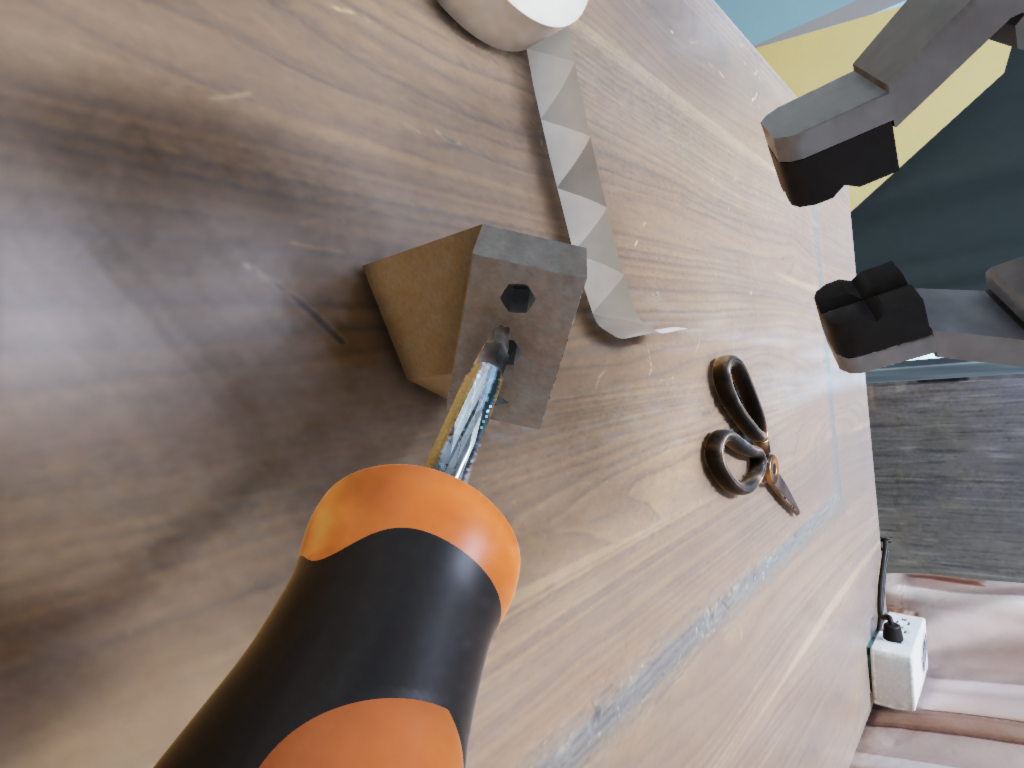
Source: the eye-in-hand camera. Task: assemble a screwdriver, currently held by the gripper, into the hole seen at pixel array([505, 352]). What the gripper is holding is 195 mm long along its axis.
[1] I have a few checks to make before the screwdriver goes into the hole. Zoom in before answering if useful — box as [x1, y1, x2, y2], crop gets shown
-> [410, 240, 620, 450]
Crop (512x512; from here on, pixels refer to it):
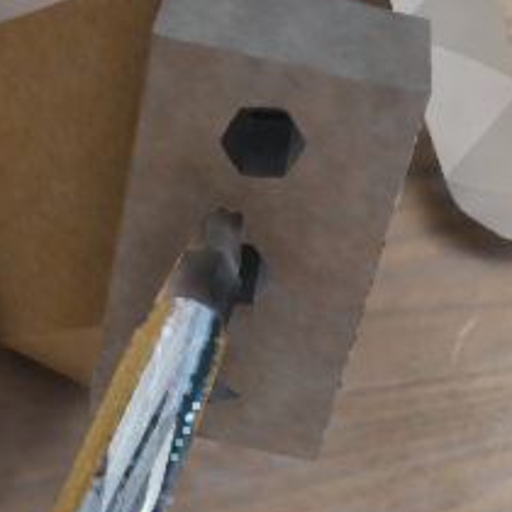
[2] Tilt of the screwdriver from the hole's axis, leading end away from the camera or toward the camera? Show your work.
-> If it were straight, the screwdriver would be seen about 32° from end-on
It's seen about 29° from end-on
Its tail end leans 32 - 29 = 3° toward the camera, so its leading end points away from the camera
Answer: away
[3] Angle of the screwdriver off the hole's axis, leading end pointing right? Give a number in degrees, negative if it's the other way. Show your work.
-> Leading end at [229, 216]
30 mm back along its center line: [170, 367]
If it were straight, that would be at [194, 389]
The difference has a component of 27.3 px left
At about 11.09 px/mm, that's 27.3 / 11.09 = 2.5 mm
Its tail end leans asin(2.5 / 30) = 5° that way, so its leading end points right
Answer: 5
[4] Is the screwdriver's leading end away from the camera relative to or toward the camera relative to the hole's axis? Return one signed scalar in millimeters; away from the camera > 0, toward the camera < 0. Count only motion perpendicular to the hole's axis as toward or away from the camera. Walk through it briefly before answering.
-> Leading end at [229, 216], hole at [232, 273]
Gap along the axis ≈ 4.3 mm
Pushed straight in, it lands at [233, 196]
Its miss has a component of 75.9 px toward the camera
Scale that way ≈ 7.55 px/mm
Offset = 75.9 / 7.55 = 10.1 mm
Answer: -10.1
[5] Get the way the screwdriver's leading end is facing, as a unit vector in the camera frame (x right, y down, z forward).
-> [0.17, -0.53, 0.83]
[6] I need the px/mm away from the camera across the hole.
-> 7.3
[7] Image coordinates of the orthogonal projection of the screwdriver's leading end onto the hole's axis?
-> [228, 294]
